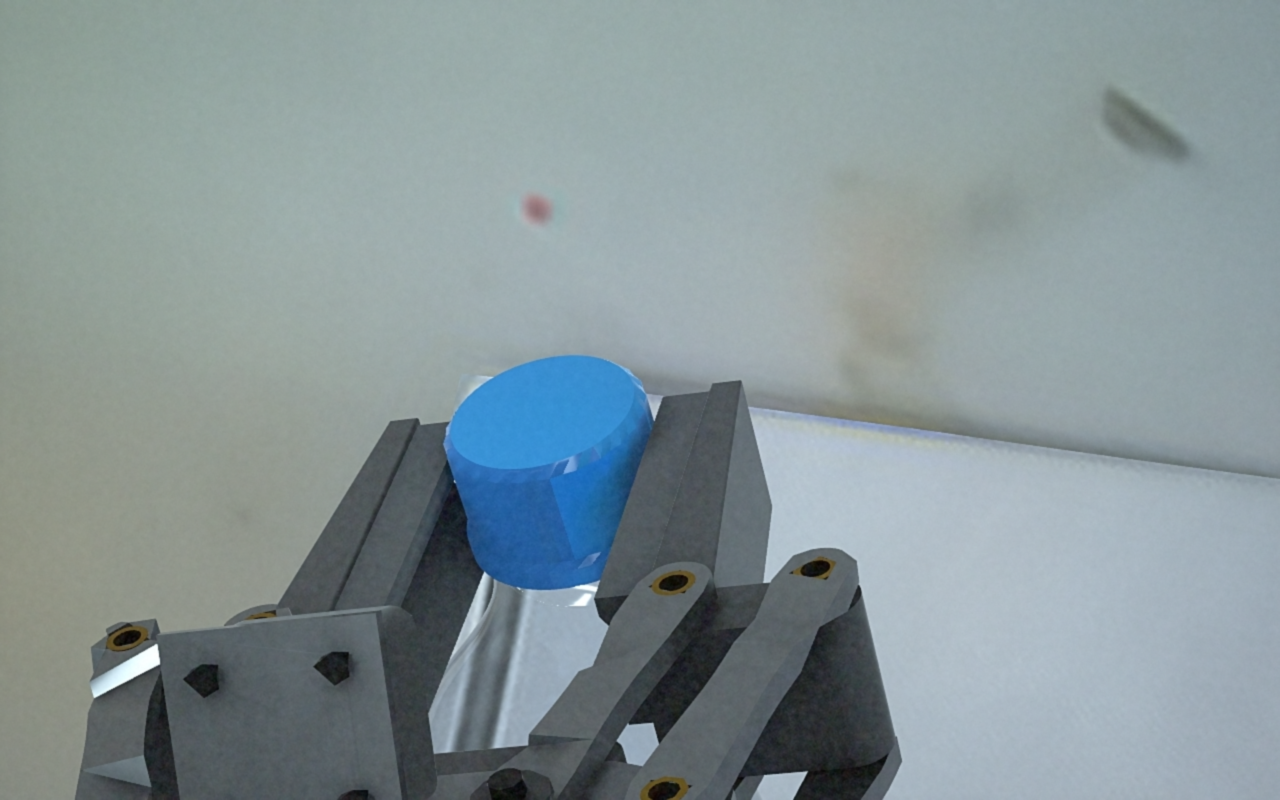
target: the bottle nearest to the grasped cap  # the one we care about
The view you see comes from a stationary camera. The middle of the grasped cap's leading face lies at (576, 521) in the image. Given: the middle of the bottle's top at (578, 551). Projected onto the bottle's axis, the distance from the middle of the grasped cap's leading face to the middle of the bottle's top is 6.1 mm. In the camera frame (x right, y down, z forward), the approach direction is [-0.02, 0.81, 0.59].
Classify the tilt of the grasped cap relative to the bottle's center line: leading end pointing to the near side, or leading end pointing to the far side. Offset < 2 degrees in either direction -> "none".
none
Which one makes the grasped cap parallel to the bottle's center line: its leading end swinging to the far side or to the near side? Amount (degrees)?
1 degree to the far side
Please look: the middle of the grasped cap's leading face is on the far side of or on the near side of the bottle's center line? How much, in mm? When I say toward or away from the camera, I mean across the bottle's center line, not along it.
0.5 mm to the near side
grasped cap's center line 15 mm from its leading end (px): (551, 442)
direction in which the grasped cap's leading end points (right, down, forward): [0.24, 0.80, 0.55]
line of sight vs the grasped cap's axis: 55 degrees
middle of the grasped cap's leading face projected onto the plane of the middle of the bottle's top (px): (576, 553)
